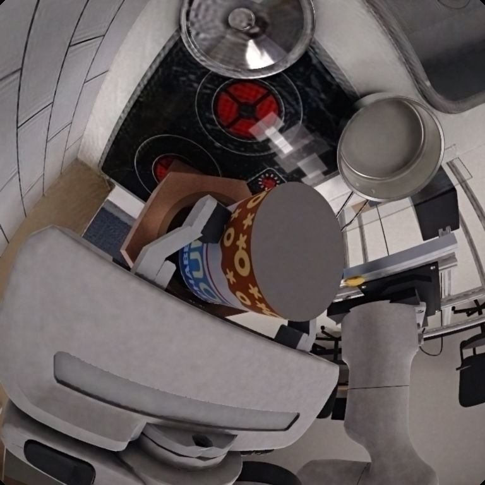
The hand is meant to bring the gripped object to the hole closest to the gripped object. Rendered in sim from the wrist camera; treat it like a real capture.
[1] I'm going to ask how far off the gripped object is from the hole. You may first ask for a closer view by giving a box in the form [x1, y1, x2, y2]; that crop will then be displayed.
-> [100, 140, 360, 400]
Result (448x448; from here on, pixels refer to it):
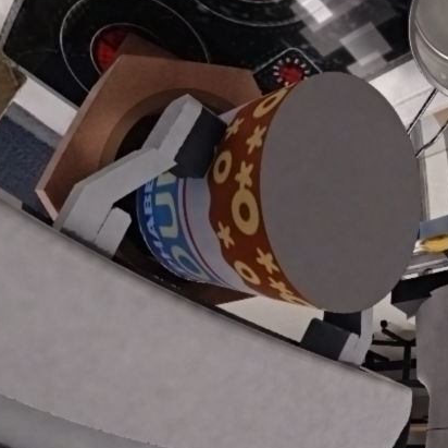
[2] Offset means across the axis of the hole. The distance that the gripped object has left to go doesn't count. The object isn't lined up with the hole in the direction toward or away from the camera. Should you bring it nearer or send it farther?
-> Nearer
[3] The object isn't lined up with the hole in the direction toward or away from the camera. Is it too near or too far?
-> Too far
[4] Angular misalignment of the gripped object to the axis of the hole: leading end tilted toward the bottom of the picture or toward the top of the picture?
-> down
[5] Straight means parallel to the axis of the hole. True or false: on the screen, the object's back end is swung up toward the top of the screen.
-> True
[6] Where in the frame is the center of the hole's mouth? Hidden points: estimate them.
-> (193, 185)
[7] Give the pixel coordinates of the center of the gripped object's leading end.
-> (210, 203)
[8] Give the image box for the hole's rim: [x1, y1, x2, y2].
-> [111, 101, 262, 269]
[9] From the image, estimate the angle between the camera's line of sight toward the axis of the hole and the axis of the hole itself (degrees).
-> 26 degrees
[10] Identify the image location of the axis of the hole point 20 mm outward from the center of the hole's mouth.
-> (217, 184)
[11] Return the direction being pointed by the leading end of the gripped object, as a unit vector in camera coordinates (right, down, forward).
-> [-0.56, 0.10, 0.83]
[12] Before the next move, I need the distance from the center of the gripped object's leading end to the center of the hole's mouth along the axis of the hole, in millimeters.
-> 3 mm
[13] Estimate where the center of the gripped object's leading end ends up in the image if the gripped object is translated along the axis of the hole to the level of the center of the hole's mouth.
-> (207, 203)
